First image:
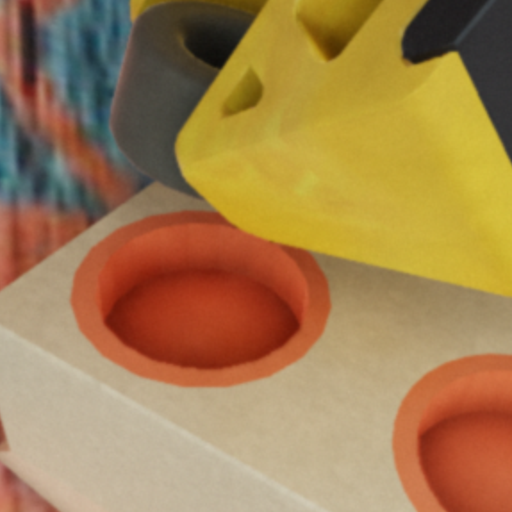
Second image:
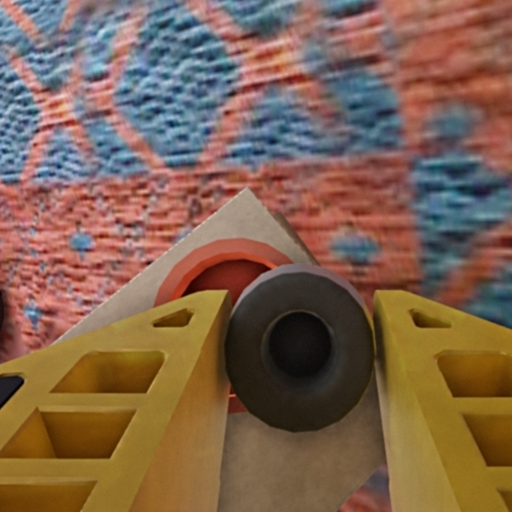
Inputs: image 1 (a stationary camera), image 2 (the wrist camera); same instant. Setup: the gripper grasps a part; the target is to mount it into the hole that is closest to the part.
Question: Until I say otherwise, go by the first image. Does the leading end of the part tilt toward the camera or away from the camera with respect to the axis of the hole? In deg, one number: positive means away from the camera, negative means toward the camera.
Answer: -1

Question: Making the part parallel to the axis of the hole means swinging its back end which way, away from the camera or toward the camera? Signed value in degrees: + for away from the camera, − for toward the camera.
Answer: -1

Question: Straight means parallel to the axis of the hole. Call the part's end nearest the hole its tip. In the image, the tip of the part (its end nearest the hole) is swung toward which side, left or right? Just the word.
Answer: left

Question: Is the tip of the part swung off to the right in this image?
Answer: No.

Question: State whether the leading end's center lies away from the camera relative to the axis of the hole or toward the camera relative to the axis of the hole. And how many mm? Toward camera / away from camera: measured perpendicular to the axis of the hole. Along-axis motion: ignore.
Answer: away, 13.6 mm

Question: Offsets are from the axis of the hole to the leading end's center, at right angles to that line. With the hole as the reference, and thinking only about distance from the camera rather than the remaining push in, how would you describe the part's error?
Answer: Further from the camera than the target

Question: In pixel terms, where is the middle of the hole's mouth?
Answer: (205, 289)

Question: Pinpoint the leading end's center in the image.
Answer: (211, 147)

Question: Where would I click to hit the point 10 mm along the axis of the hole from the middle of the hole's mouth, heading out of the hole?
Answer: (206, 228)

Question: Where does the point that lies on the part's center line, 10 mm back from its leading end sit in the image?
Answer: (228, 76)

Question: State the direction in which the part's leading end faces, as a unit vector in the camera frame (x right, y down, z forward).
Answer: [-0.33, 0.66, 0.67]

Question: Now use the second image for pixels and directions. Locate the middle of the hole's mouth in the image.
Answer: (233, 320)

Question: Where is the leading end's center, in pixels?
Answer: (300, 338)

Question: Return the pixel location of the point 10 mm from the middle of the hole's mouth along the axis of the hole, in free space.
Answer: (227, 316)

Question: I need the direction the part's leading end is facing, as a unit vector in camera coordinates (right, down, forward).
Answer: [0.03, 0.22, 0.97]

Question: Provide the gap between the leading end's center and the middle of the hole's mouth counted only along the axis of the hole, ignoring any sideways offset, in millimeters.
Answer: 12.3 mm

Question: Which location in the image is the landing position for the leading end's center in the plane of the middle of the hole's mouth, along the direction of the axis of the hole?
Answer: (300, 341)

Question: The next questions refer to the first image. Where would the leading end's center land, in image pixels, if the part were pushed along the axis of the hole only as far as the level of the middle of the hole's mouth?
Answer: (210, 222)

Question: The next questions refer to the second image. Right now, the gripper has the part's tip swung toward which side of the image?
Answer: Right
